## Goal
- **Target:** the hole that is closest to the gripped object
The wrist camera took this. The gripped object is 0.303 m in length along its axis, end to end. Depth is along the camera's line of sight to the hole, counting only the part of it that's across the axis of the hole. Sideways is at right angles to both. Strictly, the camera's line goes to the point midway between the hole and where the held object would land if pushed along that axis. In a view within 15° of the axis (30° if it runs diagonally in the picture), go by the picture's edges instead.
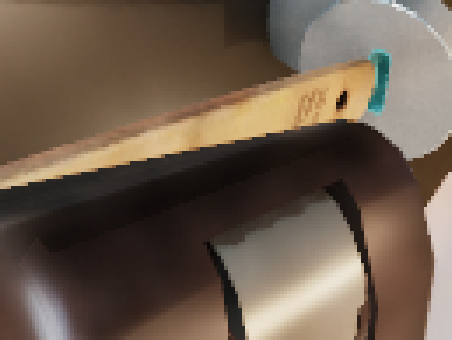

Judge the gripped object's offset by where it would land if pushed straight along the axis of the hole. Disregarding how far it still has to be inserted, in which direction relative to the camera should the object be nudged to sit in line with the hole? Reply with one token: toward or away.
toward
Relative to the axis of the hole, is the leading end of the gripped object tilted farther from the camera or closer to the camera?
farther
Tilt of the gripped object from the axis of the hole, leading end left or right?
right
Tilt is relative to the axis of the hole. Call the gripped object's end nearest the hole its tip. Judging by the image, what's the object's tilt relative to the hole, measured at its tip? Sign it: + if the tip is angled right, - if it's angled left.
16.7°
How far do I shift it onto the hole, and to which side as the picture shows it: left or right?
2.1 mm to the right
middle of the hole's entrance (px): (376, 81)
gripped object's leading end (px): (364, 86)
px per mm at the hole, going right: 2.9
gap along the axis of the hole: 1.9 mm
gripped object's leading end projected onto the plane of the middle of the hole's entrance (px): (366, 83)
